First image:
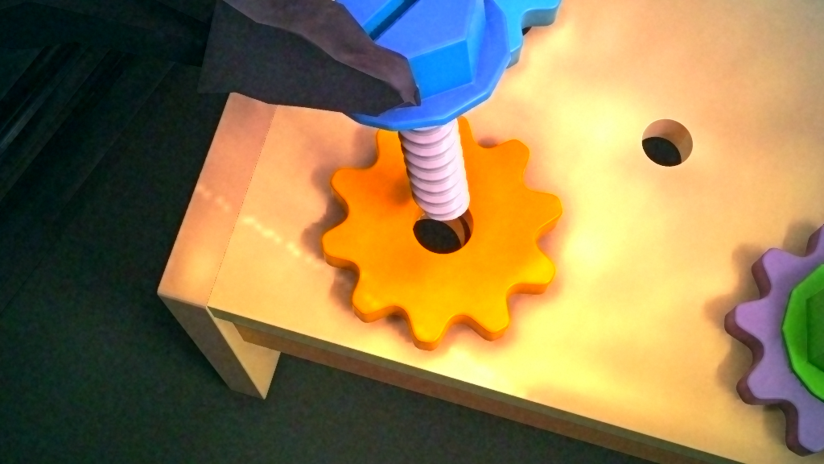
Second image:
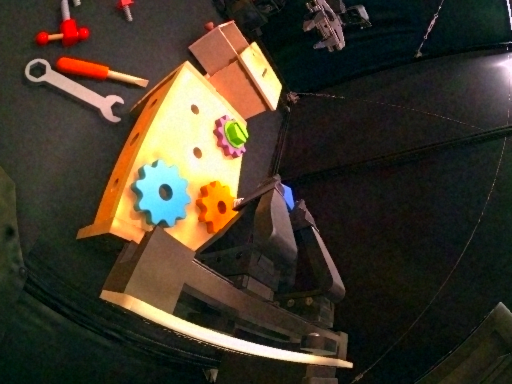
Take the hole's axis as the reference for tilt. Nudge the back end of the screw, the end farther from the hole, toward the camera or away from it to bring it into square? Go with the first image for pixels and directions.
Toward the camera

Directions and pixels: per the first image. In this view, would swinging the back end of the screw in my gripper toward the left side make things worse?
Yes
